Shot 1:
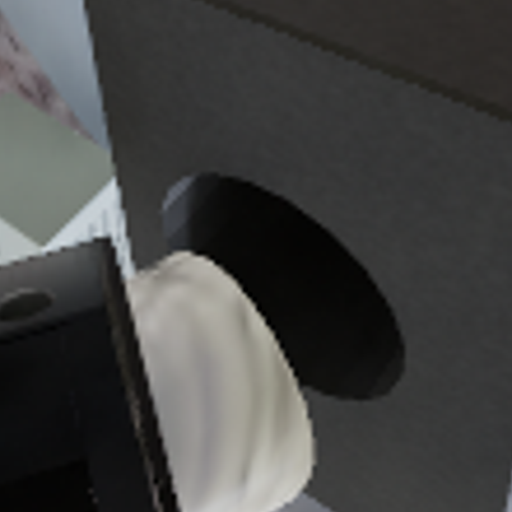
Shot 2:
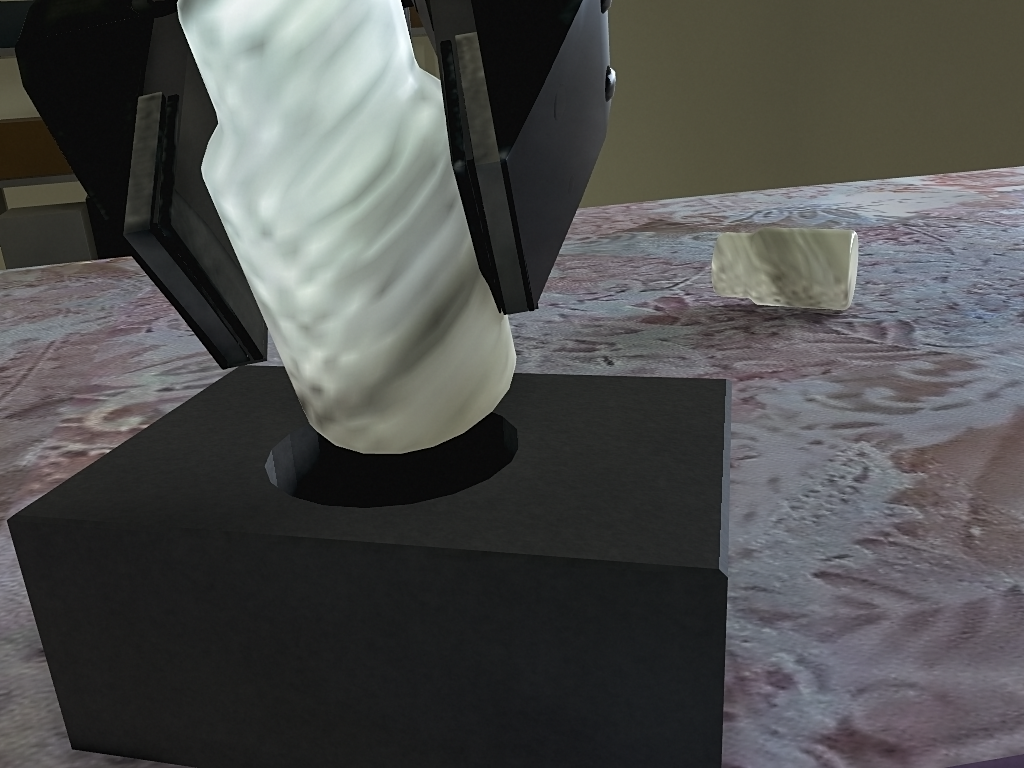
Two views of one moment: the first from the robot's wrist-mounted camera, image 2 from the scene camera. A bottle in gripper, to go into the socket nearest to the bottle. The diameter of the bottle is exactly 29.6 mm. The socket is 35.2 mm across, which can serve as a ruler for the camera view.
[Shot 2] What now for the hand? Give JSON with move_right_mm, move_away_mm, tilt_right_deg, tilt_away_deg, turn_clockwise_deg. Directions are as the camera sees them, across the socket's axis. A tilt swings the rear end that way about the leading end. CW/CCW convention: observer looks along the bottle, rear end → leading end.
{"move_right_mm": -3.5, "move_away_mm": -0.4, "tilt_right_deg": 10, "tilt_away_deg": 18, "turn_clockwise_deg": 0}
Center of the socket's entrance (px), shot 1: [274, 289]
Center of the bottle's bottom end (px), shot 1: [246, 361]
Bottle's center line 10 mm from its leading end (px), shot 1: [175, 402]
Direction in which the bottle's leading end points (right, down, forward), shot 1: [0.86, -0.34, 0.38]
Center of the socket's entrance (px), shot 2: [394, 447]
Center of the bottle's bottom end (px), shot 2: [413, 386]
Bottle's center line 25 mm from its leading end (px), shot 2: [363, 230]
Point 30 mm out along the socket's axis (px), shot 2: [371, 235]
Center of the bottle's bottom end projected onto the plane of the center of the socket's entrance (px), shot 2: [418, 443]
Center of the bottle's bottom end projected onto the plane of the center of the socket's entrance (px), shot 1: [286, 311]

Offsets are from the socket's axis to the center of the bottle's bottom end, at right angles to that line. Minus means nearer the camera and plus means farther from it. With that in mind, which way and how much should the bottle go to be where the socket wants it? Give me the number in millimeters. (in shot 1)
-2 mm

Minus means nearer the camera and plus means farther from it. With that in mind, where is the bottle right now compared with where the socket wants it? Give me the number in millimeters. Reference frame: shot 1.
+2 mm
